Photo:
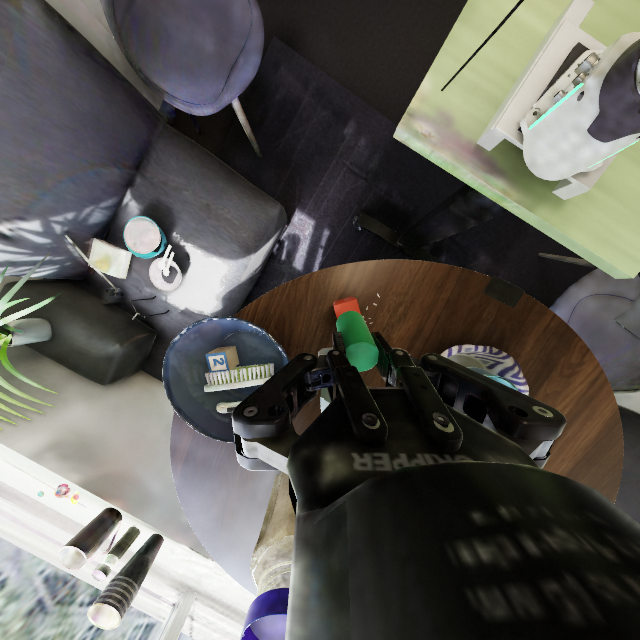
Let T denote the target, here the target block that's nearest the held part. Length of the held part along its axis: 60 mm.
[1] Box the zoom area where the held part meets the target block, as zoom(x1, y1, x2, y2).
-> zoom(310, 270, 410, 370)
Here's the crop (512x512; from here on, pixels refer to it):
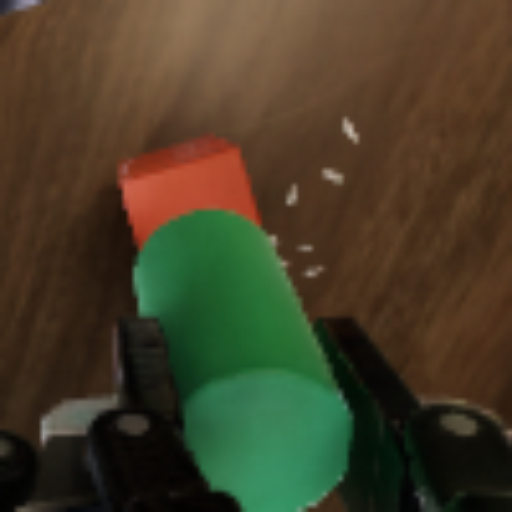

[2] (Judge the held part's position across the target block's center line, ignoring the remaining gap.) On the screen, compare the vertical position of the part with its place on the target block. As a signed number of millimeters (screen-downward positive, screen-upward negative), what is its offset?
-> +5.8 mm

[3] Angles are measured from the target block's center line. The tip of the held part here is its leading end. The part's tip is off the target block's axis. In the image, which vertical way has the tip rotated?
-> Up

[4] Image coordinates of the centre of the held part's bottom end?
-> x=205, y=270

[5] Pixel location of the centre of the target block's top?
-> x=195, y=223

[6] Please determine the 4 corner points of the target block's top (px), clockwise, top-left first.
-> x=118, y=182, x=239, y=145, x=273, y=264, x=153, y=299

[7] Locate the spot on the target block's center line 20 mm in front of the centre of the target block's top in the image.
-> x=204, y=236

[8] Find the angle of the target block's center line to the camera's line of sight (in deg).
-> 9

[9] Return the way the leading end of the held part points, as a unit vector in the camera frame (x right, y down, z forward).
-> [0.00, -0.45, 0.89]

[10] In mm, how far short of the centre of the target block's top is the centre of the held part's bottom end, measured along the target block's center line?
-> Can't tell exactly from nearly end-on: roughly 12 to 36 mm. A side view would settle it.

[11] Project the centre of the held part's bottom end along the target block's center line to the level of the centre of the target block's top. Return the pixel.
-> x=192, y=248
